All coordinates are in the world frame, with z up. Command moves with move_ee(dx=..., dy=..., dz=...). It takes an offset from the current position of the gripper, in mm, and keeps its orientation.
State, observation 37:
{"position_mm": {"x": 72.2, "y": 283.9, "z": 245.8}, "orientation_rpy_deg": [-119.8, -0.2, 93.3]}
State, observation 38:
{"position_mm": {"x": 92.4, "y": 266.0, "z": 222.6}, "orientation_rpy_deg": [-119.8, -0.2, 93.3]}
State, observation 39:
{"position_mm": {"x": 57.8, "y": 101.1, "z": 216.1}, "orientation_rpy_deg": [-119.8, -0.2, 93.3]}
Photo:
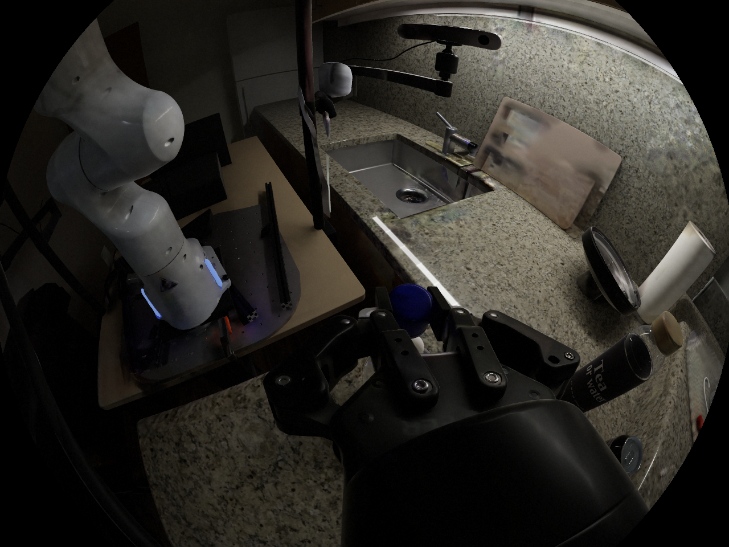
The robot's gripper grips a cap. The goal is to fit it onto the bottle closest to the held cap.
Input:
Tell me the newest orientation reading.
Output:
[-119.8, -0.2, 93.3]
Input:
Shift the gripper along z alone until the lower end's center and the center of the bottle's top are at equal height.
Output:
move_ee(dx=0.0, dy=0.0, dz=-33.5)
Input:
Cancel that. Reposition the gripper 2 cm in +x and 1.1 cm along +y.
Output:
move_ee(dx=20.0, dy=11.0, dz=0.0)
